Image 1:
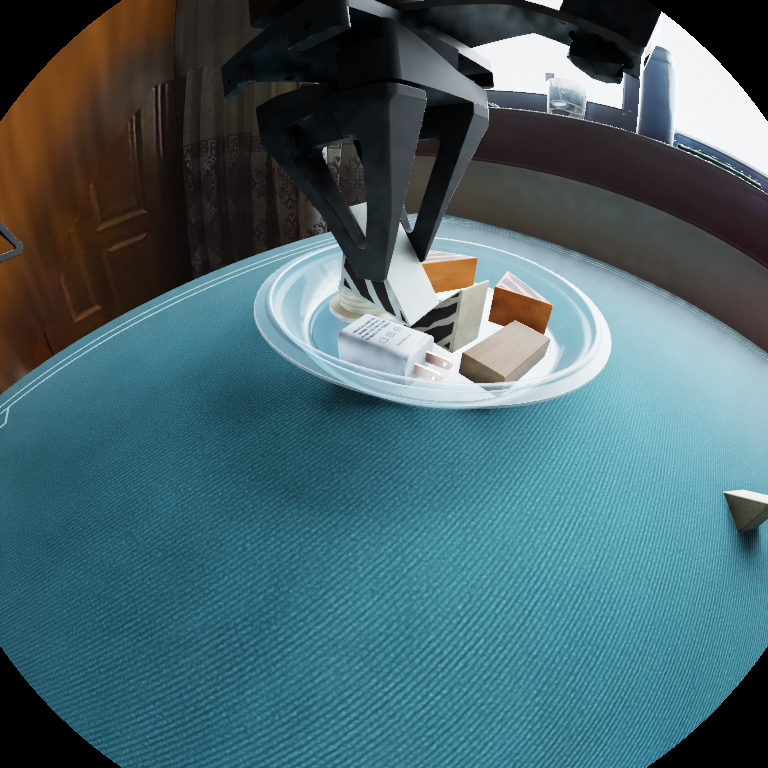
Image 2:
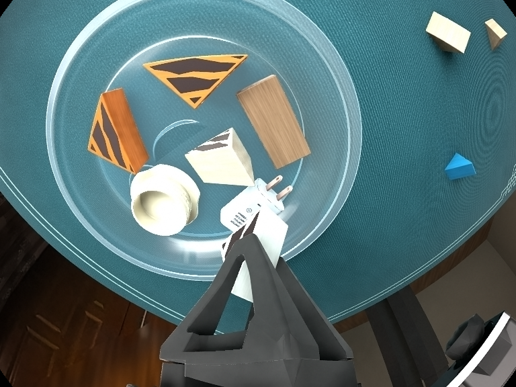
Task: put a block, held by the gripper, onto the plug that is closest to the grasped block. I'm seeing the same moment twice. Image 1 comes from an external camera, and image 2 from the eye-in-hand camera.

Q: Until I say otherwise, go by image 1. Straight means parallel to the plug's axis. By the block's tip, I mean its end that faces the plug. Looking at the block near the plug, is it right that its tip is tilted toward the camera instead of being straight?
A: No
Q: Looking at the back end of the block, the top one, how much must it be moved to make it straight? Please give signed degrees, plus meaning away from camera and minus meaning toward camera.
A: +10°
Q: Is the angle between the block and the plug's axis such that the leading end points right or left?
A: left
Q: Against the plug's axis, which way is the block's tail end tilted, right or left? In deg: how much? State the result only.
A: right, 9 deg
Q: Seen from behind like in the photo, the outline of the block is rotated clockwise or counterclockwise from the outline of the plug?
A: clockwise
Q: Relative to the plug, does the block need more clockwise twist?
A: No.
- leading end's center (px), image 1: (389, 294)
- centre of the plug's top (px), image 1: (385, 332)
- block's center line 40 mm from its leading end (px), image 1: (406, 219)
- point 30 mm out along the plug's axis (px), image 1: (386, 278)
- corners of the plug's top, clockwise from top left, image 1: (337, 331), (366, 311), (434, 334), (409, 358)
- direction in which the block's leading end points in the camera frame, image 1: [-0.16, 0.63, 0.76]
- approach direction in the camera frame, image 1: [-0.01, 0.76, 0.65]
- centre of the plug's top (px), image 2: (252, 217)
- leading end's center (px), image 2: (254, 235)
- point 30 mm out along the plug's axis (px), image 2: (255, 246)
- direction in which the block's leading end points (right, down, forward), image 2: [-0.29, -0.43, 0.86]
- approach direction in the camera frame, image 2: [-0.09, -0.54, 0.84]
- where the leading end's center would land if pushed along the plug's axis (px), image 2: (252, 215)
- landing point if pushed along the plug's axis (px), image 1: (389, 332)
